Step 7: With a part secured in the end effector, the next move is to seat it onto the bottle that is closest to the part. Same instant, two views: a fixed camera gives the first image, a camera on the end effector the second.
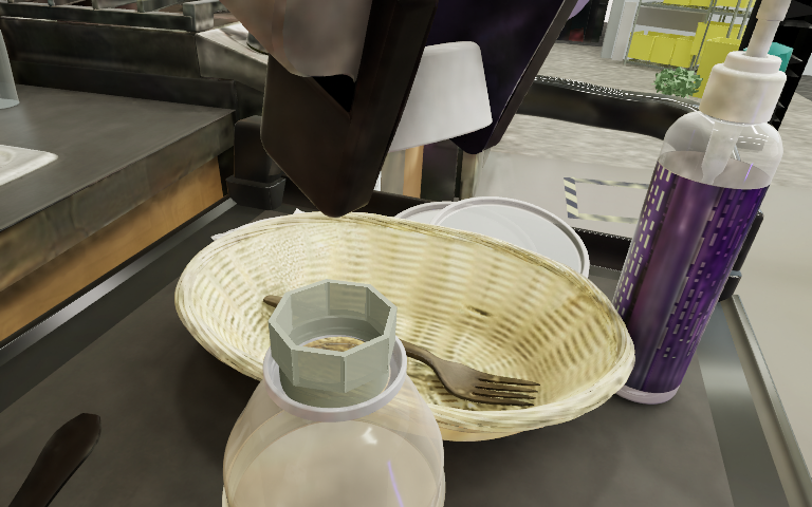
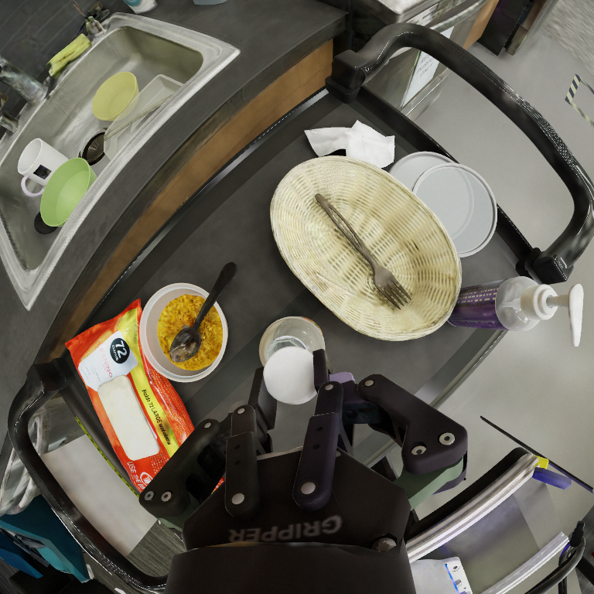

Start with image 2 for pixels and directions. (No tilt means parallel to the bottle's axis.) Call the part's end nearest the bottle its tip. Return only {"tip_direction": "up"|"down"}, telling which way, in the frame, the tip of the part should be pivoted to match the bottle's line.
{"tip_direction": "up"}
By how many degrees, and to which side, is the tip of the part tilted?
6° to the right
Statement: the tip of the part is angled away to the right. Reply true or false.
true
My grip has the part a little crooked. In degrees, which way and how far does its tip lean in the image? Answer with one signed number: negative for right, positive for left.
-6°
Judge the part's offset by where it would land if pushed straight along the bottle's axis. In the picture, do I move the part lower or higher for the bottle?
Move it higher in the picture.
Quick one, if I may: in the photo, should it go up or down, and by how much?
Up, 6 mm
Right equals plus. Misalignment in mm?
12 mm
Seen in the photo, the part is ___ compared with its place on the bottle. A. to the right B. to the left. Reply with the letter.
A
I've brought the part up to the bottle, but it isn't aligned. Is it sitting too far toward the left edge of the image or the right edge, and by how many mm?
The right edge, 12 mm
